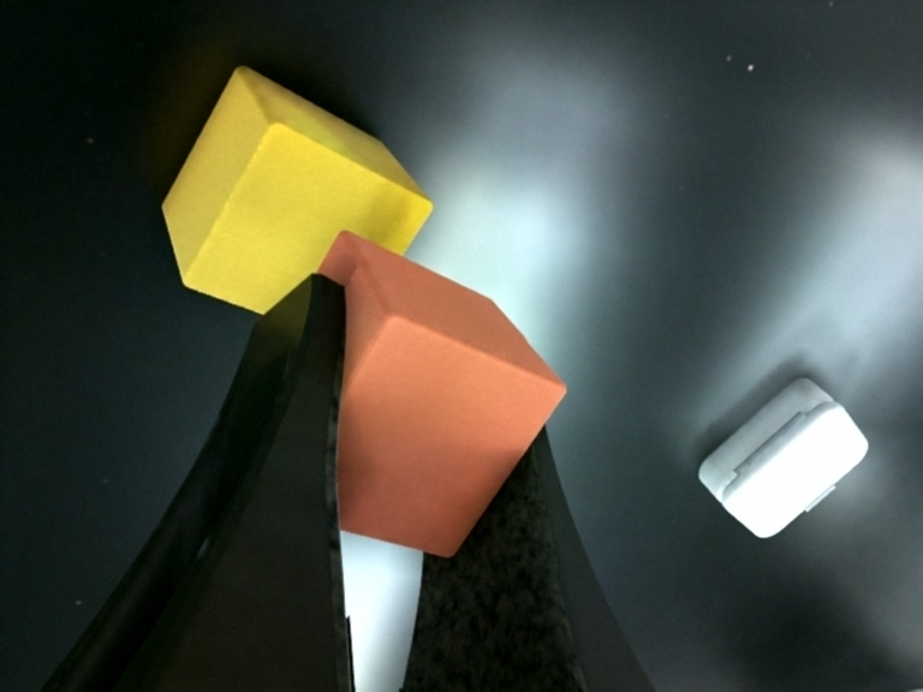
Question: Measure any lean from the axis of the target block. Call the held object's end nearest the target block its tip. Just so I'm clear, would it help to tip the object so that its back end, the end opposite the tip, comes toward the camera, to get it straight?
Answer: No

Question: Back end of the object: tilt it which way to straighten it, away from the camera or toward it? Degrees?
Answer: Away from the camera, 6°

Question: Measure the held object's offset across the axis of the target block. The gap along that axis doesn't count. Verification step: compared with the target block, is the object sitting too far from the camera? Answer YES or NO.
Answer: YES
